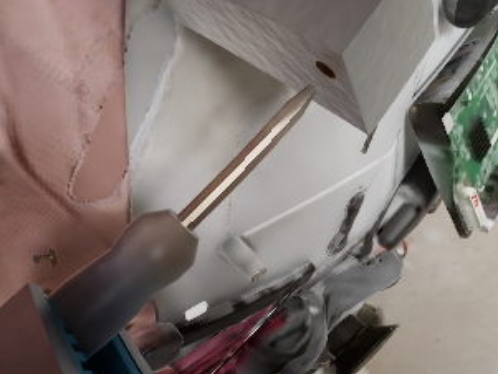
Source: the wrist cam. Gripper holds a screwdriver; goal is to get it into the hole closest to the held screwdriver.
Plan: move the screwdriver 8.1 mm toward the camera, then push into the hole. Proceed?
No. Tilt the screwdriver's back end 2.5° right, pivoting on its leading end. Then make that move, and slide it straight in.
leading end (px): [314, 86]
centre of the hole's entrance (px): [325, 70]
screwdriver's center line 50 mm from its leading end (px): [133, 272]
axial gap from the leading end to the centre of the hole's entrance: 1.4 mm
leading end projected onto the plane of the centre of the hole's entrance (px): [318, 81]
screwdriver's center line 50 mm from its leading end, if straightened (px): [142, 278]
